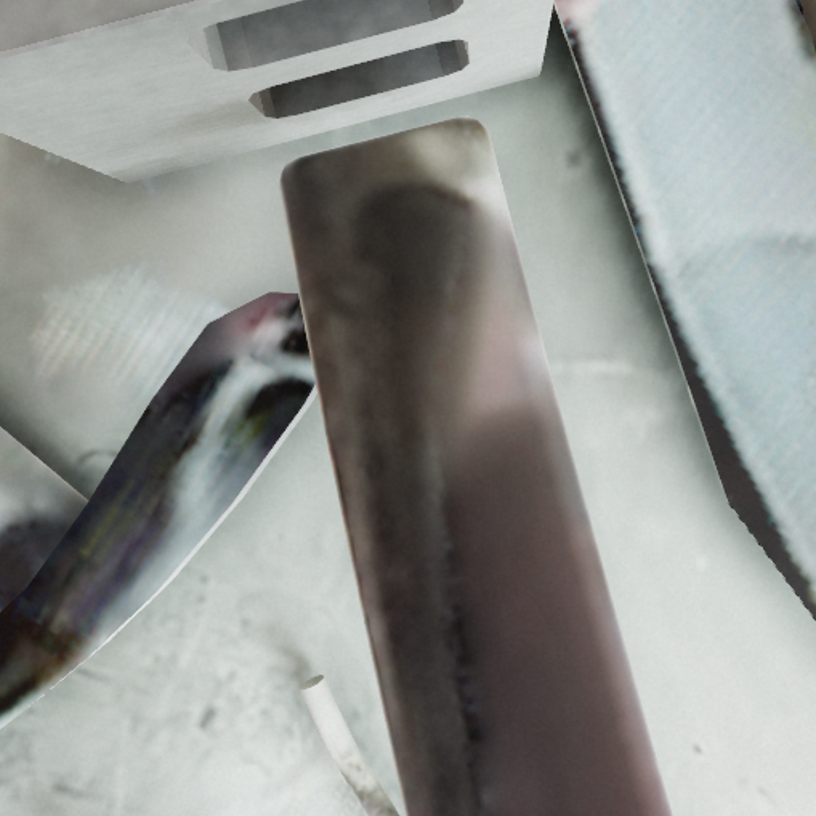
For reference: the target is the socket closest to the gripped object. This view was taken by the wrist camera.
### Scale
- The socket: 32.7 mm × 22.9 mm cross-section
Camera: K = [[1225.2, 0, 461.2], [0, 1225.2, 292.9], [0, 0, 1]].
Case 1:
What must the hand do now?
Swing the gripped object's back end 17° to the far side, pivoting on its leading end. Twist it 3° counterclockwise, as seen from its back end. Shift the gripped object 2 mm to the far side. Then slide it straight in.
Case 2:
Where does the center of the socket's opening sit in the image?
[362, 81]
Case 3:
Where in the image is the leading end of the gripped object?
[384, 162]
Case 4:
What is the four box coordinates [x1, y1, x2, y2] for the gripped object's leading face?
[271, 104, 485, 213]
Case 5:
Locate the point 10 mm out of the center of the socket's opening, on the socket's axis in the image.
[379, 145]
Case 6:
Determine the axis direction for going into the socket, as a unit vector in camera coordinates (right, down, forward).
[-0.25, -0.97, 0.04]
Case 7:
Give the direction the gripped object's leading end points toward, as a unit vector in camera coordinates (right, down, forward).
[-0.24, -0.91, 0.33]
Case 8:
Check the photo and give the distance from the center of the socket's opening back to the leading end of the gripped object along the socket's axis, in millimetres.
13
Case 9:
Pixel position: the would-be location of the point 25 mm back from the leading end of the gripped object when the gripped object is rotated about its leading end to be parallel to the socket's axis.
[427, 327]
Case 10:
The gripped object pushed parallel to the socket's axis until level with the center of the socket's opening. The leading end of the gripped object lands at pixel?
[363, 77]
